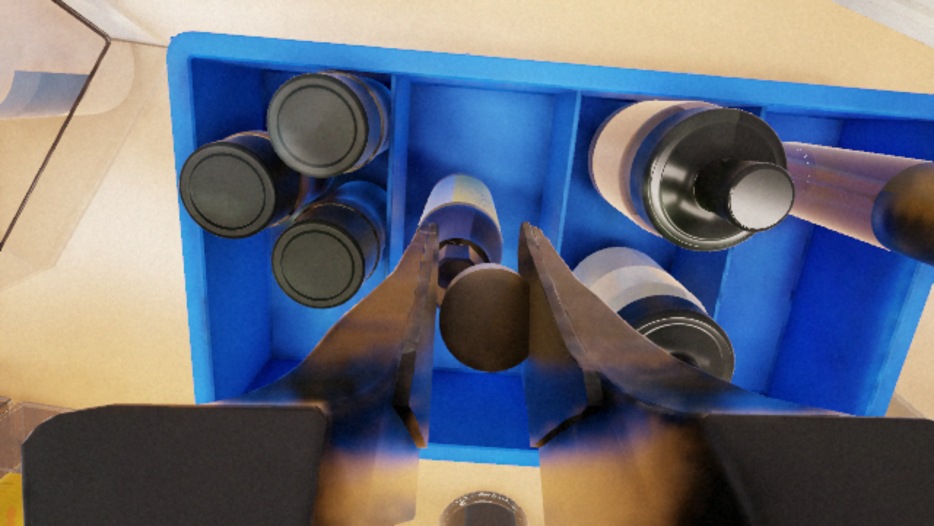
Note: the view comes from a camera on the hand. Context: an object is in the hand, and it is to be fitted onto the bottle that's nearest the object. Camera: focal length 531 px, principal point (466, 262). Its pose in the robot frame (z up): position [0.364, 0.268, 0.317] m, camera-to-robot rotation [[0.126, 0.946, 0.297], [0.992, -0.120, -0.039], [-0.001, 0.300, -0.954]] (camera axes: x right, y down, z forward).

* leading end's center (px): (488, 309)
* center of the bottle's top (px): (455, 286)
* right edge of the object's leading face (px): (535, 308)
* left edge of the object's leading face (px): (441, 310)
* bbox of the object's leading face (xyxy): [442, 263, 534, 355]
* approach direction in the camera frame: [0.00, -0.30, 0.95]
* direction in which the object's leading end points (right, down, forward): [0.00, -0.07, 1.00]
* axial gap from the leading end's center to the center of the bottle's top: 23.7 mm
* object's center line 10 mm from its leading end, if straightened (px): (489, 323)
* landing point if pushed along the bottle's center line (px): (485, 282)

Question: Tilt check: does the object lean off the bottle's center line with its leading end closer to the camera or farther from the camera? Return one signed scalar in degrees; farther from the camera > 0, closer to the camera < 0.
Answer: 13.4

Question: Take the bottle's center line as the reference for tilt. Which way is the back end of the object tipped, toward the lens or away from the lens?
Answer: Toward the lens

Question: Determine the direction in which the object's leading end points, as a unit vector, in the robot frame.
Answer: [0.23, -0.03, -0.97]

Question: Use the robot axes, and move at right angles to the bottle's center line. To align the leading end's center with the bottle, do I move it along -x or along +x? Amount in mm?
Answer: 0.1 mm +x

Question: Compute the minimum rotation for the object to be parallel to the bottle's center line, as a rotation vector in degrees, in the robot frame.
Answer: [2, 13, 0]
